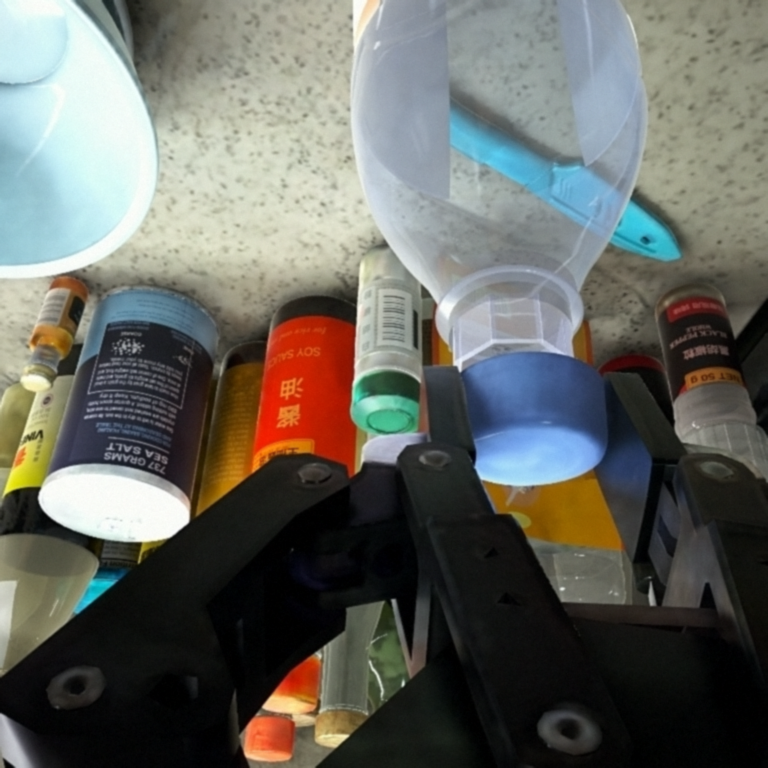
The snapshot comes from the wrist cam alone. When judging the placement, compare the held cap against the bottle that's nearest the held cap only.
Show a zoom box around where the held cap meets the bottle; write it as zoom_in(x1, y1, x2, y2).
zoom_in(400, 250, 660, 510)
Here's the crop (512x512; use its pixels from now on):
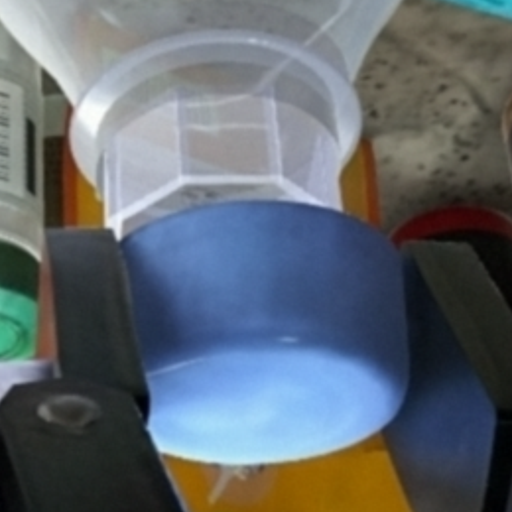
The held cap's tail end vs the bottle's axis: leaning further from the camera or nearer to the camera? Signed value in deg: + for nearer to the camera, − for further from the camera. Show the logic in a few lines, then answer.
Leading end at [246, 278]
10 mm back along its center line: [251, 363]
If it were straight, that would be at [252, 358]
The difference has a component of 4.9 px further from the camera
At about 5.15 px/mm, that's 4.9 / 5.15 = 1.0 mm
Its tail end leans asin(1.0 / 10) = 6° that way, so its leading end points nearer to the camera
Answer: -6
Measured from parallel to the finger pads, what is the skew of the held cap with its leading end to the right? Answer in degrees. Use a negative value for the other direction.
0
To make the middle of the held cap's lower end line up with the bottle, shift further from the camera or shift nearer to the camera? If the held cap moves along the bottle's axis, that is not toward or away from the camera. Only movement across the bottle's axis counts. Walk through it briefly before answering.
Leading end at [246, 278], bottle at [221, 246]
Gap along the axis ≈ 5.8 mm
Pushed straight on, it lands at [242, 234]
Its miss has a component of 10.6 px nearer to the camera
Scale that way ≈ 5.42 px/mm
Offset = 10.6 / 5.42 = 2.0 mm
Answer: further
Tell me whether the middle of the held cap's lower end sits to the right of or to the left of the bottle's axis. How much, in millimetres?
2.3 mm right
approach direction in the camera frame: [0.03, -0.81, 0.58]
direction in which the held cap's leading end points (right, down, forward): [0.03, -0.87, 0.50]
